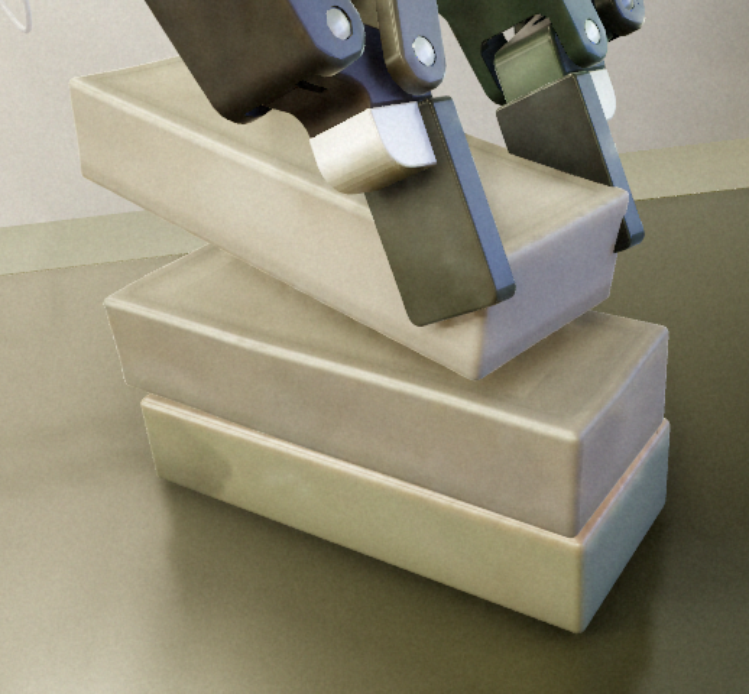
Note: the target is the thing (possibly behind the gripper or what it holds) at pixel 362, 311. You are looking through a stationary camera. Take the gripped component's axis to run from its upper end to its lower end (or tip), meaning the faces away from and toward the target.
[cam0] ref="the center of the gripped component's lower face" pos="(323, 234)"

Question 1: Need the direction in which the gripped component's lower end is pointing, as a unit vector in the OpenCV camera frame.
[-0.05, 0.84, 0.54]
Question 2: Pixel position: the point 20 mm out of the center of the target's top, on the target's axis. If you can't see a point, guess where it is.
(354, 233)
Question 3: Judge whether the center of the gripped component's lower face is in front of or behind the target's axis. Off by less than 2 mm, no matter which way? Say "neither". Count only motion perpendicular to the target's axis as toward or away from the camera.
behind
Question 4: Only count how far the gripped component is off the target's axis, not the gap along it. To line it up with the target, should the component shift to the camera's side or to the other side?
the camera's side
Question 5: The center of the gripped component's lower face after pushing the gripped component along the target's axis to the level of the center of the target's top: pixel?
(331, 296)
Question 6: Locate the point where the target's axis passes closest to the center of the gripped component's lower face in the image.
(356, 248)
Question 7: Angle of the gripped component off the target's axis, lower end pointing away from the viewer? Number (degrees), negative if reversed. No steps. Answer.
4
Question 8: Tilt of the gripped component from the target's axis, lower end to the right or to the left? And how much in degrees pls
left, 7°
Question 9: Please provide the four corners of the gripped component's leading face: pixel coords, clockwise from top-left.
(79, 179), (223, 133), (611, 299), (475, 386)
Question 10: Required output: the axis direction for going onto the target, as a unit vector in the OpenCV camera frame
[0.09, 0.87, 0.49]
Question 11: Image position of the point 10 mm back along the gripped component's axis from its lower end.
(324, 195)
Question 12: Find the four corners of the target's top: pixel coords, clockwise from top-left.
(95, 301), (224, 228), (672, 323), (574, 437)
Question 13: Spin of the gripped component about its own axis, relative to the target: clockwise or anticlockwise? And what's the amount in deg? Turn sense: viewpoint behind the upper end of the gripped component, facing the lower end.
clockwise, 8°
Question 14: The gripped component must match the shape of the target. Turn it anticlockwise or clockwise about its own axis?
anticlockwise
